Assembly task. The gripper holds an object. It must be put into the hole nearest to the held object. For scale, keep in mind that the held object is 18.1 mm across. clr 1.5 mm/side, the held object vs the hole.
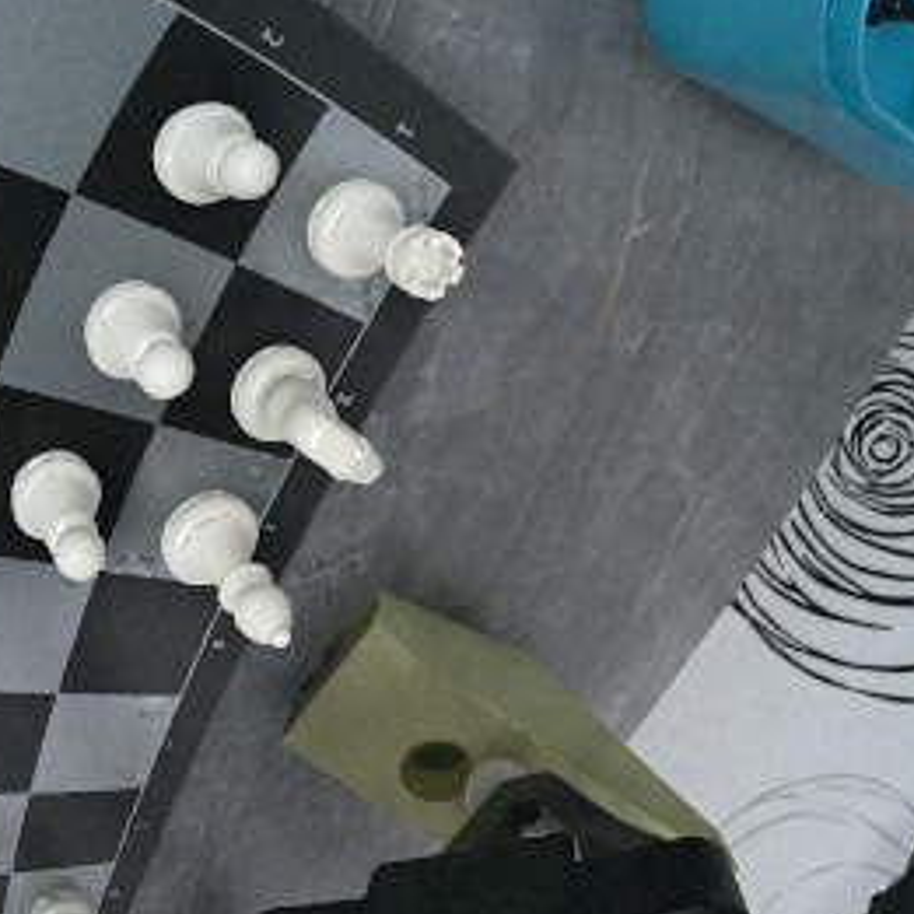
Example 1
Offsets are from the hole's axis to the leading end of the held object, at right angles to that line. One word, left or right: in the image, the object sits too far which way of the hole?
right
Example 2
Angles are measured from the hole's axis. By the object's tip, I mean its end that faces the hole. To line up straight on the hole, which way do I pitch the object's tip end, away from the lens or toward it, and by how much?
Toward the lens, 10°
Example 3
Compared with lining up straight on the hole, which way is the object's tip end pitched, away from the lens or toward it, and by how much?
Away from the lens, 10°
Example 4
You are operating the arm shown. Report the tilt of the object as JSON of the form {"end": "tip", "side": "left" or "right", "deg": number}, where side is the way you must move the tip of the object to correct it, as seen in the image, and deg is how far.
{"end": "tip", "side": "right", "deg": 25}
